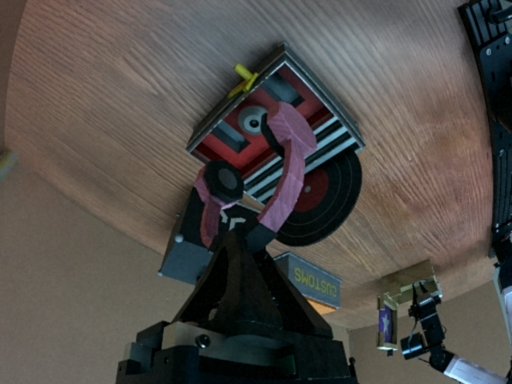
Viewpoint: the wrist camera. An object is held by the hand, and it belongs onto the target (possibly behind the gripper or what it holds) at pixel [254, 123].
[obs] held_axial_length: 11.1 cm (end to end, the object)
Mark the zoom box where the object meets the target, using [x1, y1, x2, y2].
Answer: [180, 60, 320, 200]
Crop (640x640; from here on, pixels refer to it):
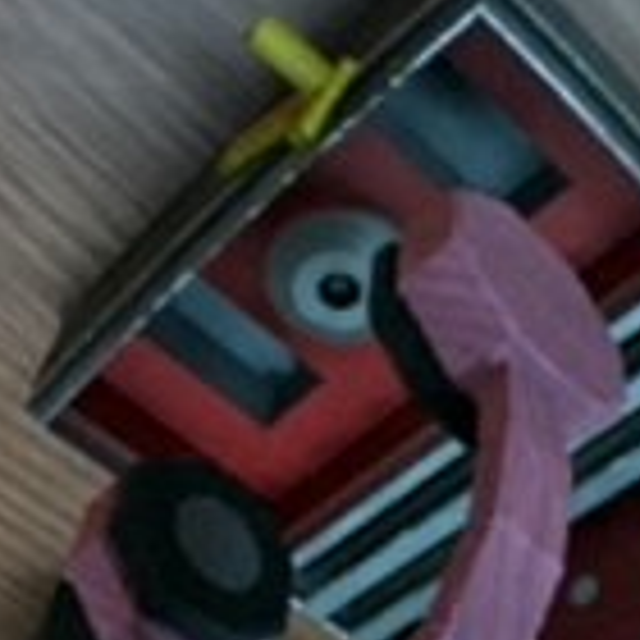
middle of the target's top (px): (339, 291)
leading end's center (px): (335, 391)
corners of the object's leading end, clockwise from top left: (137, 497), (500, 195), (576, 270), (209, 547)
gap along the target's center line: 46.3 mm
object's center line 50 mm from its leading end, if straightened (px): (313, 564)
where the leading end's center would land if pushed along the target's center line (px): (350, 277)
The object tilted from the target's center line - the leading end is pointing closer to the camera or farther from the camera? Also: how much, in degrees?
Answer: 0 degrees
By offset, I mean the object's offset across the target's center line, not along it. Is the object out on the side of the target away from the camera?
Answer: No
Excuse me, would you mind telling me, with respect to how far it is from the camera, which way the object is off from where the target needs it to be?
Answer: Too near the camera
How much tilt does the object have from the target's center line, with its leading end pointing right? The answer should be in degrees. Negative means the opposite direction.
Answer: 0
